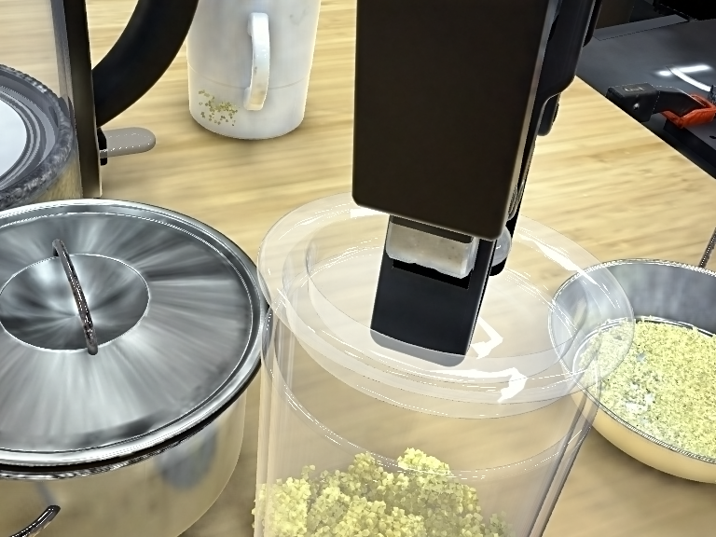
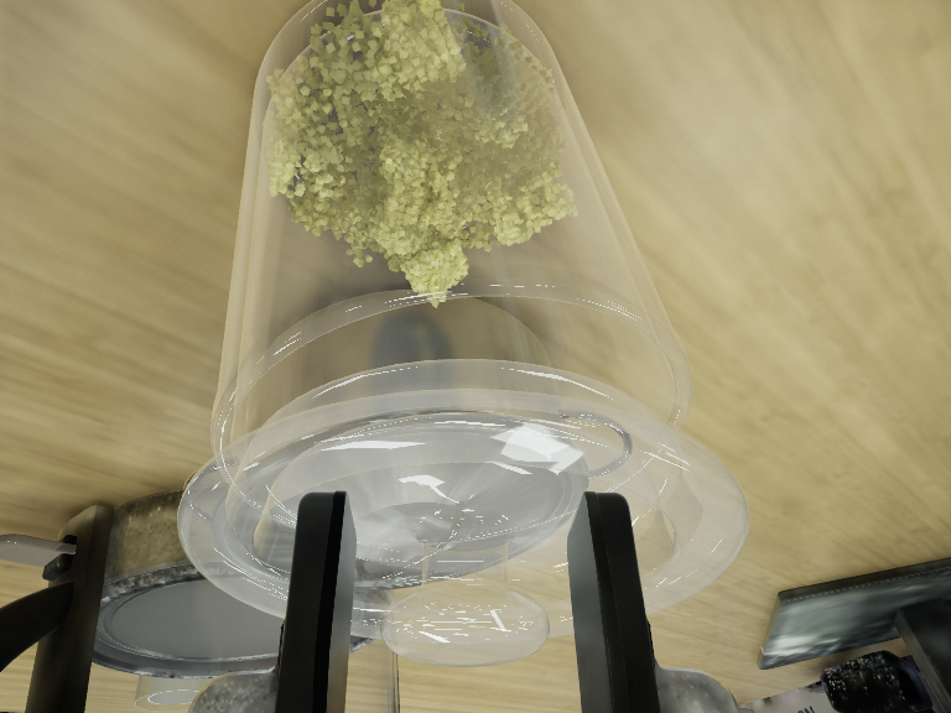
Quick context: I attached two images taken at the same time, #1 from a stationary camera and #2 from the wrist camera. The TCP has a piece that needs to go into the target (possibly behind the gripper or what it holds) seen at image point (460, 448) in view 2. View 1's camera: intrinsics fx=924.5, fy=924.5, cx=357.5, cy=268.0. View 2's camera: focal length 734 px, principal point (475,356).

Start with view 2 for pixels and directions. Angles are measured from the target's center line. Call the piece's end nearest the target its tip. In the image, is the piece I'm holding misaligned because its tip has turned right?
Yes
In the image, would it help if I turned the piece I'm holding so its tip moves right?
No
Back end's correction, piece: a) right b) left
a
